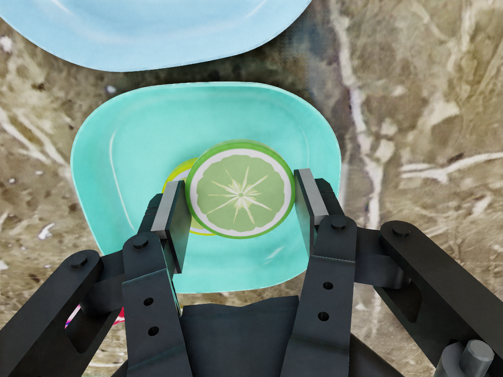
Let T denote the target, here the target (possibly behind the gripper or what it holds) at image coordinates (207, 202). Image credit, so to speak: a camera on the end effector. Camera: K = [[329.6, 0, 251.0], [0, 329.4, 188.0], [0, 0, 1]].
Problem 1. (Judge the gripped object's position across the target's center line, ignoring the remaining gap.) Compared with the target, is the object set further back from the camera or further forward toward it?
Further forward
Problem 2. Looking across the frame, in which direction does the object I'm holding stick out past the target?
To the right.
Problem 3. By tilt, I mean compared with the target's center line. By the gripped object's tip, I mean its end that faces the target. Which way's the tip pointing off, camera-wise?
Away from the camera.
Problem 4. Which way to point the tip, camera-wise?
Toward the camera.
